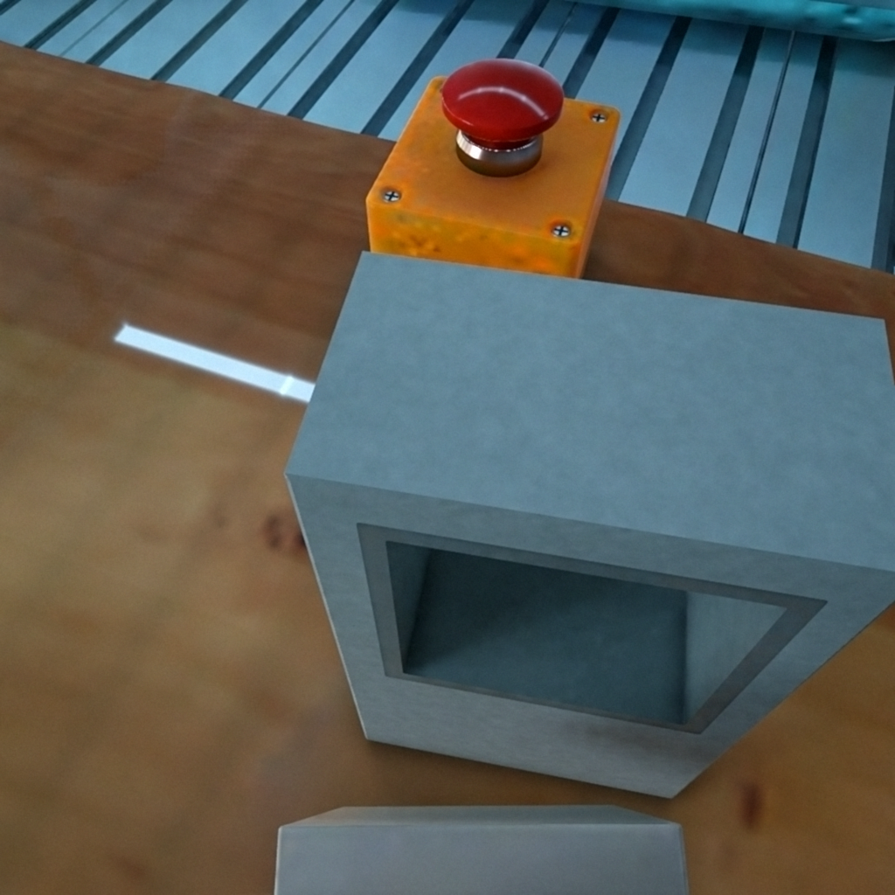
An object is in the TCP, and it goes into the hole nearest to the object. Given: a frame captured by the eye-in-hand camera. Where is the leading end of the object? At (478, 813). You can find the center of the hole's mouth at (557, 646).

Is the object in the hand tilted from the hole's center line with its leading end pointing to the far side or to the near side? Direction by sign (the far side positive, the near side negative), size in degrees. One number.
-13

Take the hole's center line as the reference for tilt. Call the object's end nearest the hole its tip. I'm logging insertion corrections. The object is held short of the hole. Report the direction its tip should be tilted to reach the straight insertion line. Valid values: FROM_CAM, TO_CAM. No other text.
FROM_CAM

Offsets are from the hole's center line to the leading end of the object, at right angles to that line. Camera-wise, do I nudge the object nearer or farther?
nearer

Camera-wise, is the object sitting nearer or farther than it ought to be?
farther

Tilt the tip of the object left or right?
Right

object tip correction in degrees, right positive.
10

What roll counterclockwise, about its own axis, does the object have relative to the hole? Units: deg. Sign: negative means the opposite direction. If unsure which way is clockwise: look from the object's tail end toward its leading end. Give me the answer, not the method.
1
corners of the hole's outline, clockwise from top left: (385, 540), (787, 607), (684, 725), (402, 673)
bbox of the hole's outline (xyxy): [385, 540, 787, 725]
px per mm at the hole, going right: 5.6
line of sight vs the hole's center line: 69°
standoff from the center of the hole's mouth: 28 mm
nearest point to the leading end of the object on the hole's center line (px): (539, 808)
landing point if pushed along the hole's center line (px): (500, 664)
